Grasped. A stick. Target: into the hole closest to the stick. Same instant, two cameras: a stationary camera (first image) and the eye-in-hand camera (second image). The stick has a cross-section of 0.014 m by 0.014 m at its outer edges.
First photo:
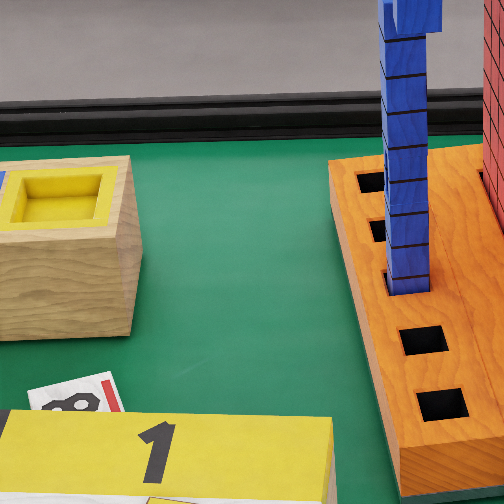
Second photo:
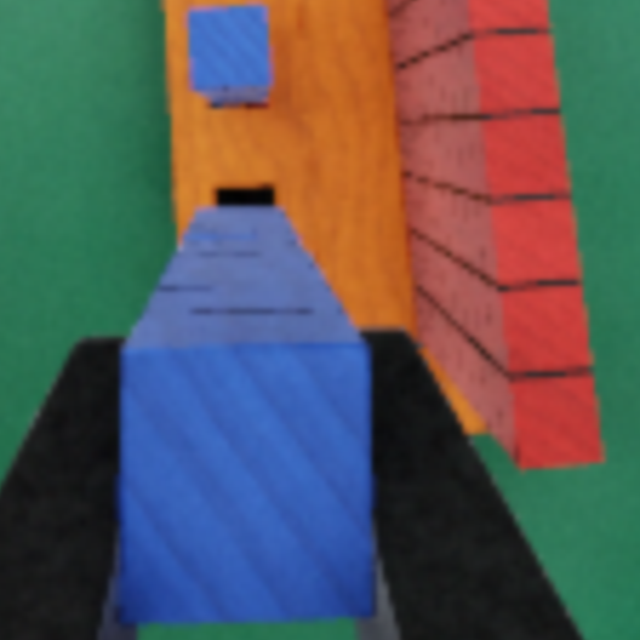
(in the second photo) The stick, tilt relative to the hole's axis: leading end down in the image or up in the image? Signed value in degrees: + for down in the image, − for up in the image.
0
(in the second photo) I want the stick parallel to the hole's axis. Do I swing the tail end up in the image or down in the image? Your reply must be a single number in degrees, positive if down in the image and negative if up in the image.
0
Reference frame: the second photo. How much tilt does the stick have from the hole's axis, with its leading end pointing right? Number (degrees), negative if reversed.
-1
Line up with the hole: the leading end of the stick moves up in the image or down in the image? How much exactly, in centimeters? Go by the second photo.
0.3 cm down
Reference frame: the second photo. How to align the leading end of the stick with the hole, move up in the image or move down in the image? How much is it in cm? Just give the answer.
0.3 cm down
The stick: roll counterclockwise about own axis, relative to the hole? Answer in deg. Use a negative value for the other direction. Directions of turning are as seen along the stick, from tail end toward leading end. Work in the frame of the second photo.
-4
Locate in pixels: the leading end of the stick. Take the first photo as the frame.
(417,23)
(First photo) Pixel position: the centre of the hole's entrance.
(423,338)
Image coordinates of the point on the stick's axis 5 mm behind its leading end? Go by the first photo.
(417,9)
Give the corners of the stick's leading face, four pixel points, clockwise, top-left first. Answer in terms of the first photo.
(392,15), (436,12), (442,32), (397,35)
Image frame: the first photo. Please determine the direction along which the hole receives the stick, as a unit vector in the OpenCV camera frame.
[0.08, 0.82, 0.56]
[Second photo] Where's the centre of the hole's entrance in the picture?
(245,217)
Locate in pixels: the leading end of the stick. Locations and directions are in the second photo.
(239,251)
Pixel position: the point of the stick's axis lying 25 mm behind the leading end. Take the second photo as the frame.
(239,267)
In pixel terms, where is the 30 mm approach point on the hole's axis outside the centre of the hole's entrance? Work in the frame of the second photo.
(244,226)
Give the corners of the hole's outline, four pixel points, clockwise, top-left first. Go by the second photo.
(212,187), (274,182), (279,248), (216,253)
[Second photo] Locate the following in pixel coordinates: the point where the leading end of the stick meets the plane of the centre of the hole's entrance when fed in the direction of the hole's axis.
(245,206)
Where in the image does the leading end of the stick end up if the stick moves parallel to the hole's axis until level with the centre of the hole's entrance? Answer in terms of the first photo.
(423,333)
